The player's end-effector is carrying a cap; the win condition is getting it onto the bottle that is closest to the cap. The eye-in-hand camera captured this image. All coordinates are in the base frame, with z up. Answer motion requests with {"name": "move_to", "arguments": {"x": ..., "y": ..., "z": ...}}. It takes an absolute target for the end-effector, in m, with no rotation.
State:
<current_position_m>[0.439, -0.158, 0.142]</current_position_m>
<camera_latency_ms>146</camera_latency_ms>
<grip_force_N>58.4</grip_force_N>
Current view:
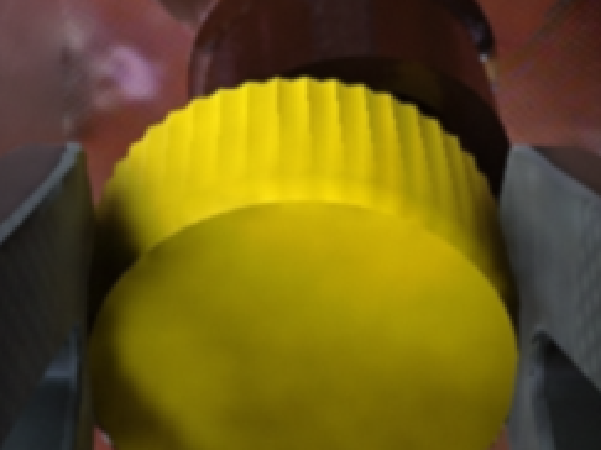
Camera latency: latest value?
146 ms

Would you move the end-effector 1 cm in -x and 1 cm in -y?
{"name": "move_to", "arguments": {"x": 0.429, "y": -0.168, "z": 0.142}}
